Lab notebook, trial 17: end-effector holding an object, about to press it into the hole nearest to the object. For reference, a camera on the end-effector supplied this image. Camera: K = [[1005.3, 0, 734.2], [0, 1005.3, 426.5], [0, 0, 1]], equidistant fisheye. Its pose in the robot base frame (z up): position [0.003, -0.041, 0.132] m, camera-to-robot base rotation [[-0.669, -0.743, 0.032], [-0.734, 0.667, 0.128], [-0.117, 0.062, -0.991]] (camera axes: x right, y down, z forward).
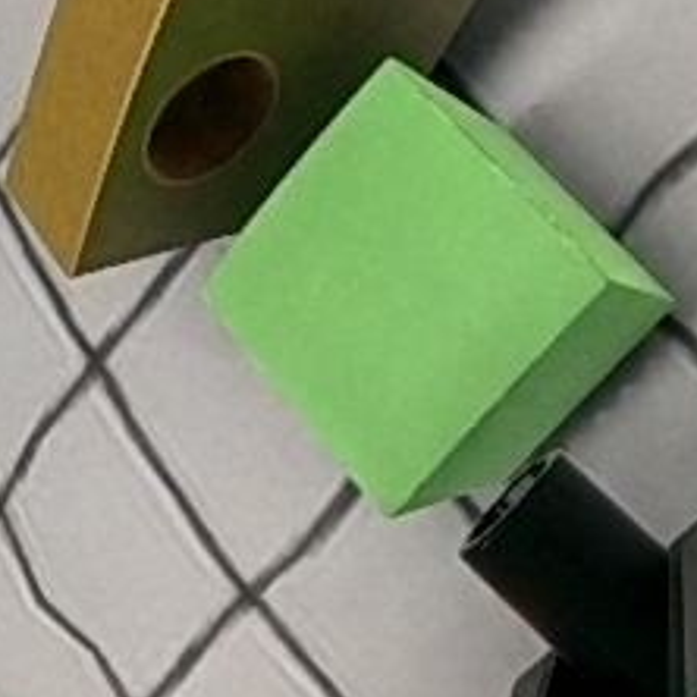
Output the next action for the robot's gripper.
Tilt the object's rear end 15° towards the camera, pivoting on its leading end. Shift the object 3.9 mm up in the image and 4.5 mm away from the camera. Then slide it straight in.
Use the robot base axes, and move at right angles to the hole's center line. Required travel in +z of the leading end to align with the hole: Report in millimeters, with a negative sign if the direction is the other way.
-5.5
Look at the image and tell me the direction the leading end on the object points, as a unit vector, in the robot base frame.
[0.97, 0.00, 0.26]
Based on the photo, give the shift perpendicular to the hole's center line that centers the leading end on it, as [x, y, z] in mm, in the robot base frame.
[0.1, -2.3, -5.5]
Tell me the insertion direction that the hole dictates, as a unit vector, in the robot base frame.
[1.00, 0.06, 0.00]
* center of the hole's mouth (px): (212, 120)
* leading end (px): (507, 500)
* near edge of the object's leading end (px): (513, 507)
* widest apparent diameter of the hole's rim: 155 px
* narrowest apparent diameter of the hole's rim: 85 px
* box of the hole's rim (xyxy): [147, 57, 274, 180]
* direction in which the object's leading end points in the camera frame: [-0.67, -0.70, -0.23]
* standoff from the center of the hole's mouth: 54.4 mm
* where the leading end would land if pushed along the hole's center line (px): (170, 126)
